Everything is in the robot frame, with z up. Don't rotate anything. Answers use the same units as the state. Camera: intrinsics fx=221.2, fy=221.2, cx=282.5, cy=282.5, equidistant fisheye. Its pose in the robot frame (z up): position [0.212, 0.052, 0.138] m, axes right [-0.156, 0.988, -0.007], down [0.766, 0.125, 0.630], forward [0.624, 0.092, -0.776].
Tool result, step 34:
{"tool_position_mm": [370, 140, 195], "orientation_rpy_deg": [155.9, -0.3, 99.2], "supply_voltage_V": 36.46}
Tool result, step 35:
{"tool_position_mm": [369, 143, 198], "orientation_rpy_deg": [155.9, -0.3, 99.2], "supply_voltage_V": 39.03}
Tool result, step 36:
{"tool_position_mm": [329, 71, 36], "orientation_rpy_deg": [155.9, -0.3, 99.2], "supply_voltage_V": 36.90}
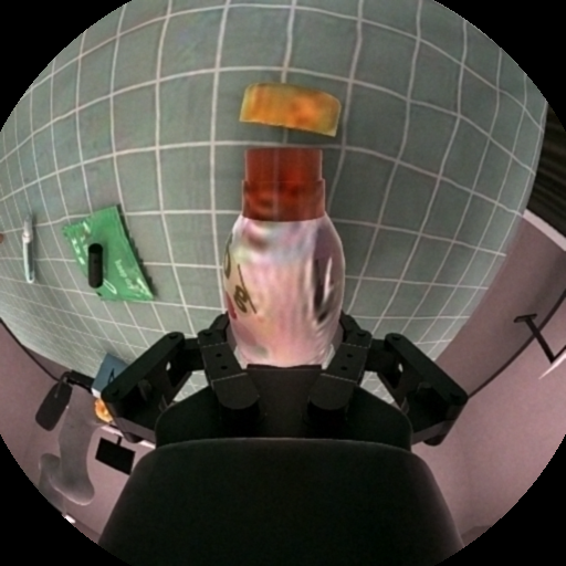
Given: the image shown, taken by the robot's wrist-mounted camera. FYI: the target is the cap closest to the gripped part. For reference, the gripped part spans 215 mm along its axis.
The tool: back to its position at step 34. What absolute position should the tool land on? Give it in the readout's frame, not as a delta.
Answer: [370, 140, 195]
